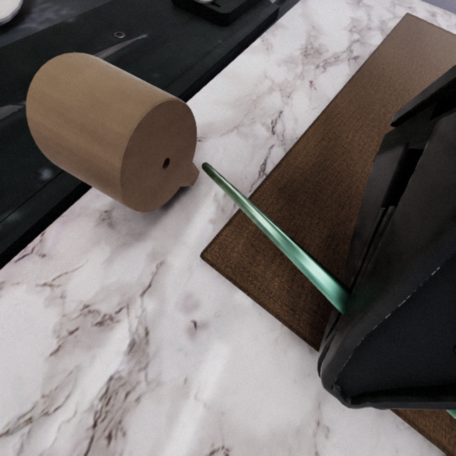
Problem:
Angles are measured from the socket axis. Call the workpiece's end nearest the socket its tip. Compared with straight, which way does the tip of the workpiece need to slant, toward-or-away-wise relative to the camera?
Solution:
Toward the camera

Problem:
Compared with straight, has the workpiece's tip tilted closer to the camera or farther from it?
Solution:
Farther from the camera.

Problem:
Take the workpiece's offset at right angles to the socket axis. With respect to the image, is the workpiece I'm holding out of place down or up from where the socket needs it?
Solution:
up

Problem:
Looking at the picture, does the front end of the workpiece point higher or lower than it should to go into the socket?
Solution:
higher

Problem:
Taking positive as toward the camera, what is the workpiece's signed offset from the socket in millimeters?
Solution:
+3.1 mm
